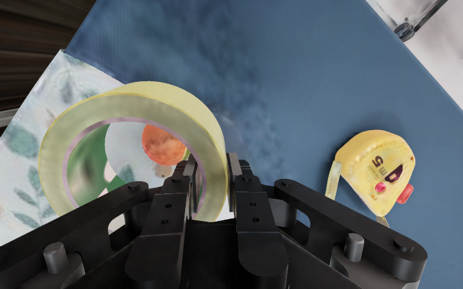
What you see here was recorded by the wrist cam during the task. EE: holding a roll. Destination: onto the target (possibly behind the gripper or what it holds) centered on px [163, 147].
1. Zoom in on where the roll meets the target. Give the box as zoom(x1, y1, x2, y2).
zoom(0, 0, 250, 250)
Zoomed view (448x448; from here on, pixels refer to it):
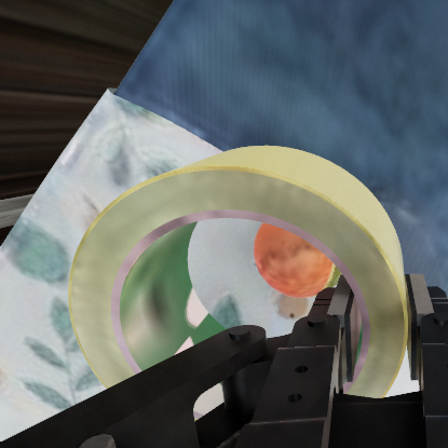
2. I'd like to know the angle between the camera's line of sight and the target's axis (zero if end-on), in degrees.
22.0
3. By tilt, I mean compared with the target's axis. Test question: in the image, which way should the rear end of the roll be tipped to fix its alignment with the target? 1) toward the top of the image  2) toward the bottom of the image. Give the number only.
1
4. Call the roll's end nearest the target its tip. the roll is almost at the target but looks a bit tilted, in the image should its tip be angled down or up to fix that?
its tip should be angled down.
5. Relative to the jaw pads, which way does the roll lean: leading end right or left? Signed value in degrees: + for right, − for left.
0.2
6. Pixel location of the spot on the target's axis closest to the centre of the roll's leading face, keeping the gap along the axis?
(283, 279)
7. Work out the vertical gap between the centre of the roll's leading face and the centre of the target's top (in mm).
20
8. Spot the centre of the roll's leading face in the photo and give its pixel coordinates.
(279, 272)
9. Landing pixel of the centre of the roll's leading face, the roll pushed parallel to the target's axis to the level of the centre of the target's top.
(290, 258)
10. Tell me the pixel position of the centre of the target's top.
(293, 265)
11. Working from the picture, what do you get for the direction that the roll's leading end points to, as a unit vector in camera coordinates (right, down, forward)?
[-0.06, -0.37, 0.93]
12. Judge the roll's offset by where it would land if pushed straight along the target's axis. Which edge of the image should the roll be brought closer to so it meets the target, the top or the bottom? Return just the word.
bottom
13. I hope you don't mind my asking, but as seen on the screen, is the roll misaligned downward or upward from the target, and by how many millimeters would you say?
Upward, 3 mm
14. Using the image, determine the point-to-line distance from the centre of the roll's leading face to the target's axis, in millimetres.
4
